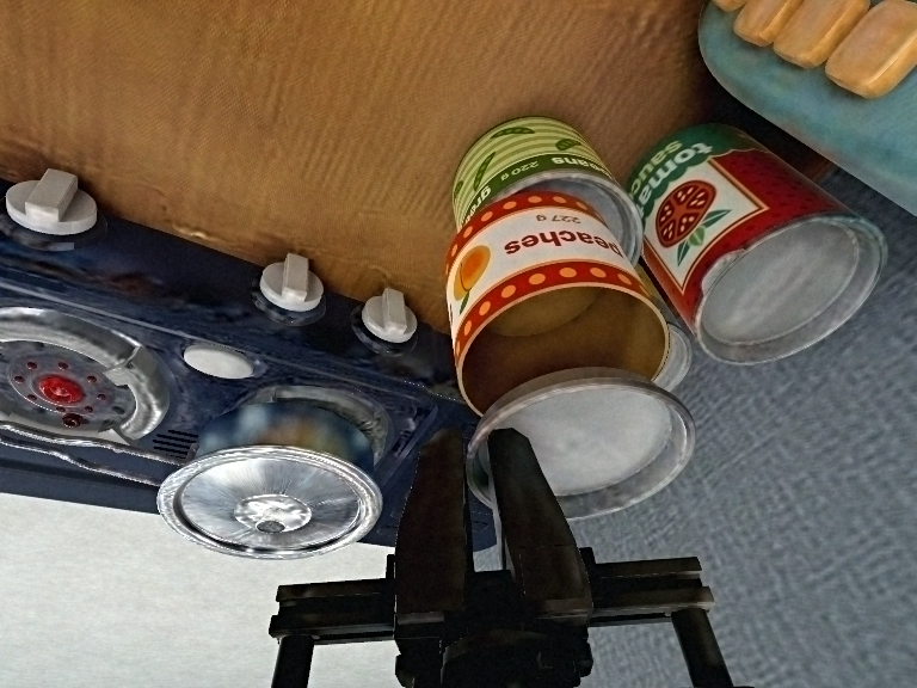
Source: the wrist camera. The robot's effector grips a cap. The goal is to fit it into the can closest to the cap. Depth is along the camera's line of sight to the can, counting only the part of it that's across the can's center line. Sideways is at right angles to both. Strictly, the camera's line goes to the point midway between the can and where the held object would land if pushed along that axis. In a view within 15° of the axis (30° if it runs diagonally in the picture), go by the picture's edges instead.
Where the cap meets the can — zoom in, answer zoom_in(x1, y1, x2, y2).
zoom_in(340, 220, 750, 630)
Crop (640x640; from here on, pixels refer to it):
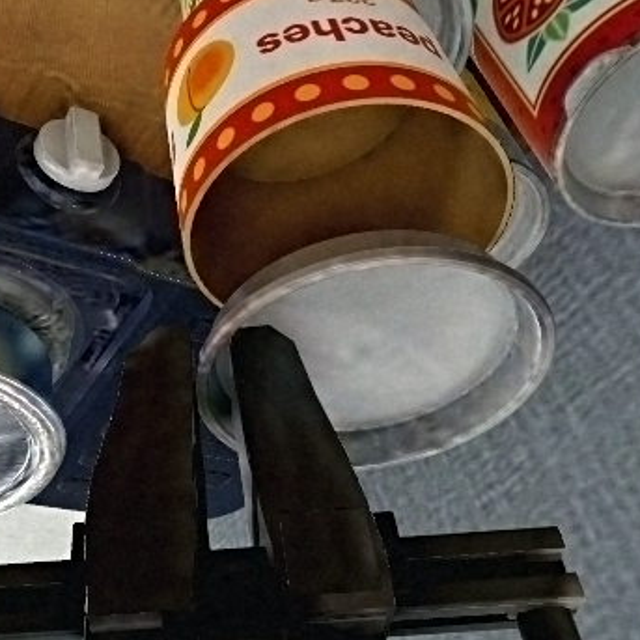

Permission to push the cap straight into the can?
Not yet. Shift the cap 4 mm right and 12 mm to the near side. Then slide it straight in.

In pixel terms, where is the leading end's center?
(361, 339)

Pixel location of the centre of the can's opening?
(347, 230)

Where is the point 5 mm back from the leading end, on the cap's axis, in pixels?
(368, 361)

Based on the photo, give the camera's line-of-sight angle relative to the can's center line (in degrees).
49 degrees

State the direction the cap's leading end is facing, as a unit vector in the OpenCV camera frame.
[-0.06, -0.67, 0.74]

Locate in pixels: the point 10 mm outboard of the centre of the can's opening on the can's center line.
(360, 268)

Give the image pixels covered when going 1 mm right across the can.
5.1

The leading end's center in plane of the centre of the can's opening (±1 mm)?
No

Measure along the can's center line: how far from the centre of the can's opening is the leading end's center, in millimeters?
17 mm

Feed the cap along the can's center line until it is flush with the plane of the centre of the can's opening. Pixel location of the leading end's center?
(340, 274)

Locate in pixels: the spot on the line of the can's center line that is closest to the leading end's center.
(370, 296)
